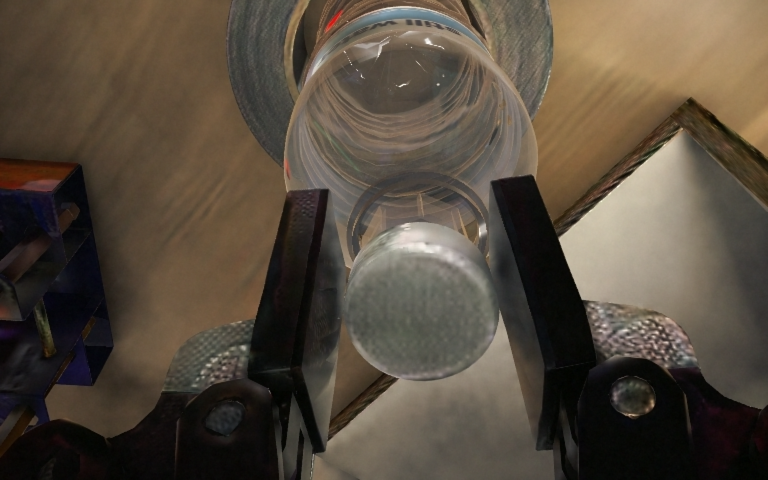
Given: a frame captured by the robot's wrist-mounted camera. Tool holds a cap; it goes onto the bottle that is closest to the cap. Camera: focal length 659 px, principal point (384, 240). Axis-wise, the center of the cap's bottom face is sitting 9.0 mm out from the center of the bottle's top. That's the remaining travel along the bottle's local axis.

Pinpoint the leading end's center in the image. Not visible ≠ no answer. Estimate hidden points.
(420, 289)
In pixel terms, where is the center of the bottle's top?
(417, 261)
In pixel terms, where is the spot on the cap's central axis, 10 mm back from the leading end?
(422, 319)
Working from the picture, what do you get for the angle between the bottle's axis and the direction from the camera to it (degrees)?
33°
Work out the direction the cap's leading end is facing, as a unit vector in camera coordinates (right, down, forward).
[0.01, -0.42, 0.91]
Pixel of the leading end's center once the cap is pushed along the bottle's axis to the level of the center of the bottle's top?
(417, 262)
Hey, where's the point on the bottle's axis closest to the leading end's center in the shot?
(419, 288)
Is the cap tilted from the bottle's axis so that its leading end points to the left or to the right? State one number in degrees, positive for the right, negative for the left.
0
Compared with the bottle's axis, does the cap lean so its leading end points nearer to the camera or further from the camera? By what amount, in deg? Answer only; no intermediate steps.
further, 6°
